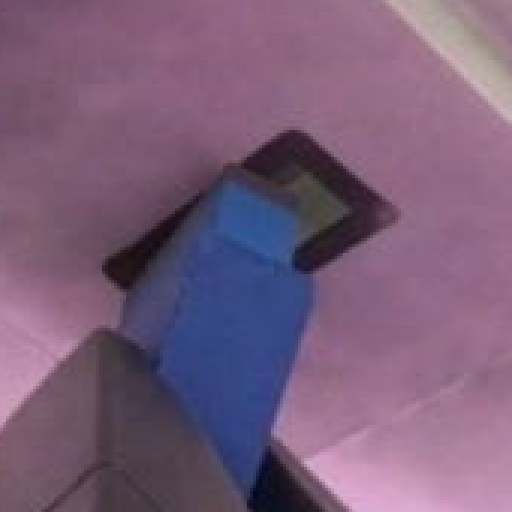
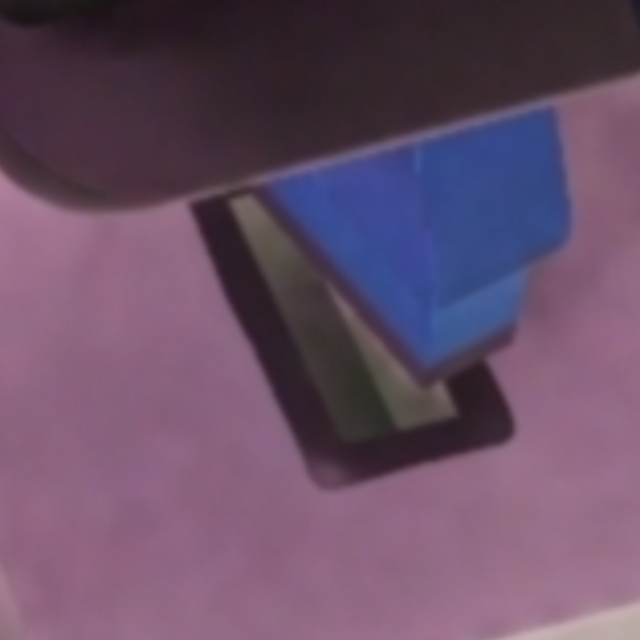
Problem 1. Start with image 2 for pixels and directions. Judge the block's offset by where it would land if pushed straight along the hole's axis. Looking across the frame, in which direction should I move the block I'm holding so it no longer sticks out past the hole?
To the left.

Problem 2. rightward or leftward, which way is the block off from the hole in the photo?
rightward

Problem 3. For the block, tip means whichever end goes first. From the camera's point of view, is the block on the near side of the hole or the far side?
The far side.

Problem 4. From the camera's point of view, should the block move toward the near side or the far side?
Toward the near side.

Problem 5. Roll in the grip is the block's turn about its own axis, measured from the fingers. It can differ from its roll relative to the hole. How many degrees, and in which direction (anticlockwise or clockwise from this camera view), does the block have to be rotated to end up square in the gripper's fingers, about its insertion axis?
13.4°, clockwise

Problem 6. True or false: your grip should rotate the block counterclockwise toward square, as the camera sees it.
False

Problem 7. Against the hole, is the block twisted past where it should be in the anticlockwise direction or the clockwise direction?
anticlockwise
